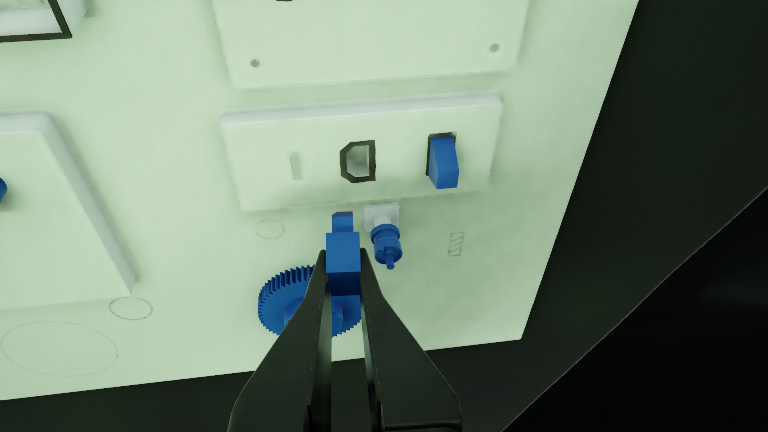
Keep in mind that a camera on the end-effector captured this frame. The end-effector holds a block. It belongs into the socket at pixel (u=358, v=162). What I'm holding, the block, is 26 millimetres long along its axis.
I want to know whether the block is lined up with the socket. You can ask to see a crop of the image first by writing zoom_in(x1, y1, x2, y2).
zoom_in(230, 100, 450, 320)
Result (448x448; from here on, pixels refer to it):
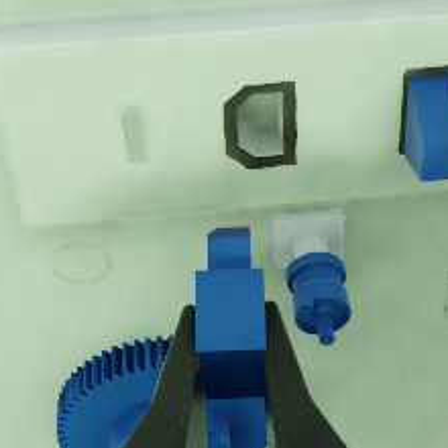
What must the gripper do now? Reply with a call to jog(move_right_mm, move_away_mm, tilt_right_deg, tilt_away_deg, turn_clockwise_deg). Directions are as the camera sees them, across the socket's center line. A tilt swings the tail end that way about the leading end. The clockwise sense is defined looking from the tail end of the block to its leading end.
jog(9.6, 0.9, 4, -13, 0)
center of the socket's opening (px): (260, 127)
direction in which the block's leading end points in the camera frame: [-0.06, -0.85, 0.52]
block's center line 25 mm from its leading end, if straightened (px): (240, 351)
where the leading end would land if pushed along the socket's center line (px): (216, 129)
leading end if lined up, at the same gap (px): (279, 247)
